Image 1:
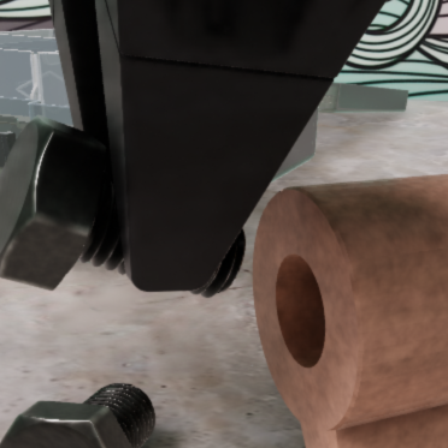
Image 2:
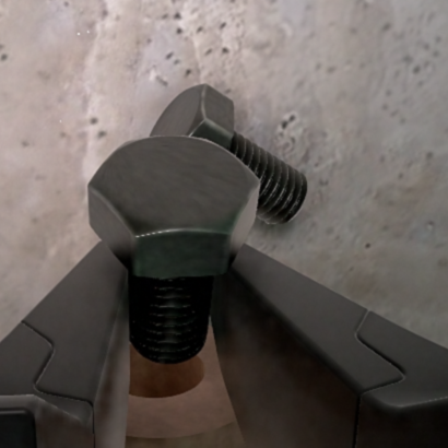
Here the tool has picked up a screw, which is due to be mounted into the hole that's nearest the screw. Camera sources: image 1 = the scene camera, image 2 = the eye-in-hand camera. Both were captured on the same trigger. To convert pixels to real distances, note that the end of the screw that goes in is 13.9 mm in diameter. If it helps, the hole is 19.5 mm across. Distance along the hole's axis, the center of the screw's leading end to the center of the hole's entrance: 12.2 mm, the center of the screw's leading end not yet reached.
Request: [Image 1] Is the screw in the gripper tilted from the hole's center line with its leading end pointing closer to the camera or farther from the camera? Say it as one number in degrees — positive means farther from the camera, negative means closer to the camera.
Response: 8.9
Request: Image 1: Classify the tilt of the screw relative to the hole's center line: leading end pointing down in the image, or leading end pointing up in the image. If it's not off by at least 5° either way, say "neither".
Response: Down
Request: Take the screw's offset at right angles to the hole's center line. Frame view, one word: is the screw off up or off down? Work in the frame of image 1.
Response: up
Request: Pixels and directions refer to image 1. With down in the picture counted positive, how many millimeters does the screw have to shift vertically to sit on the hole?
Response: 10.1 mm
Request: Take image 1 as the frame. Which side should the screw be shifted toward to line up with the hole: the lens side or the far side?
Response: the far side
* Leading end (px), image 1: (226, 259)
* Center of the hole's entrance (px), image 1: (299, 311)
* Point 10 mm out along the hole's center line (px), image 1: (243, 319)
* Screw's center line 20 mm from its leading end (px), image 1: (106, 221)
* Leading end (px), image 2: (167, 333)
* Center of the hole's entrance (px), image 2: (152, 367)
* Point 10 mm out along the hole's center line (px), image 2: (151, 318)
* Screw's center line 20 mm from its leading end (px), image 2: (172, 247)
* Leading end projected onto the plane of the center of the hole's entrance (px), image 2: (168, 399)
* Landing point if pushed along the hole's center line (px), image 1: (295, 250)
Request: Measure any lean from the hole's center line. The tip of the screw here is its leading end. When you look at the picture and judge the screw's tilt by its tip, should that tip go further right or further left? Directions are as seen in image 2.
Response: The tip should go further right.
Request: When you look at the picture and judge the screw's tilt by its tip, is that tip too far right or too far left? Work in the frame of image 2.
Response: The tip is too far left.
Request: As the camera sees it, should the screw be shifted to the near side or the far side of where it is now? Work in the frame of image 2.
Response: the far side
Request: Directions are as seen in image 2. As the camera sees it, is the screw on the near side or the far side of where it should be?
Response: the near side
